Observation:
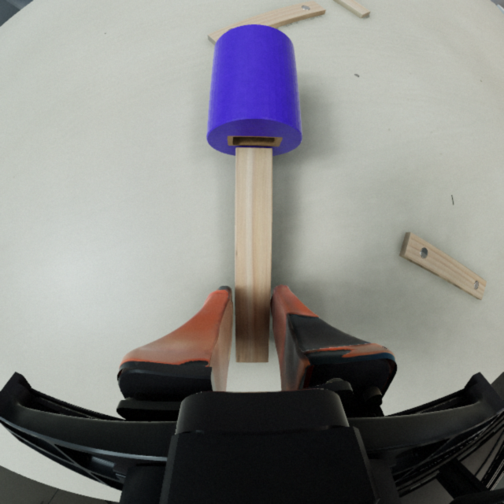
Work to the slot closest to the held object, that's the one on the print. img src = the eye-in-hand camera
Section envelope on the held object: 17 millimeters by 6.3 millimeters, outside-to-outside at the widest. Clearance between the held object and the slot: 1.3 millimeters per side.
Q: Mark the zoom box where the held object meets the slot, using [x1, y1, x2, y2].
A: [180, 100, 340, 260]
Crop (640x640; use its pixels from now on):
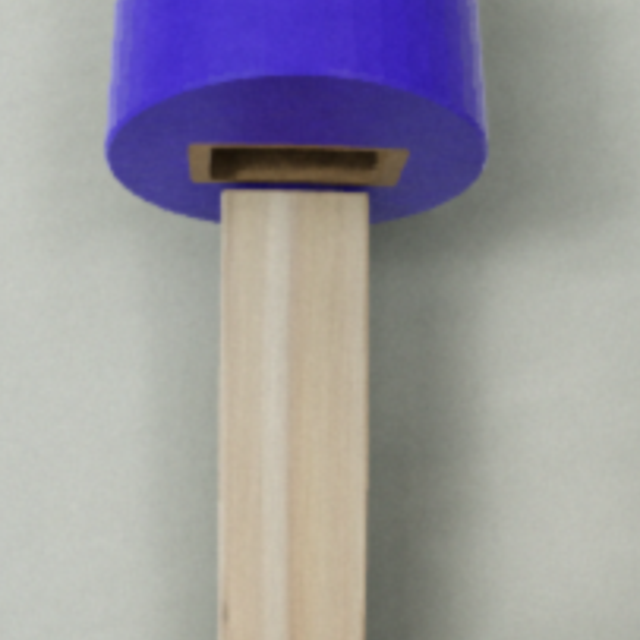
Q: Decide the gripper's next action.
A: Swing the held object's back end 6° closer to the camera, pivoting on its leading end. Turn it 3° clockwise, as seen from its back end. Shift the held object 8.0 mm closer to the camera. Then slide it straight in.
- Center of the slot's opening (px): (296, 165)
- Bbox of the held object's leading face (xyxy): [221, 188, 368, 205]
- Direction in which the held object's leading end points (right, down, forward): [0.01, -0.99, -0.12]
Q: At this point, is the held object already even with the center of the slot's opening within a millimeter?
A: Yes
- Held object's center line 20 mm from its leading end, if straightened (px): (295, 356)
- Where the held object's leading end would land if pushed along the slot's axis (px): (295, 192)
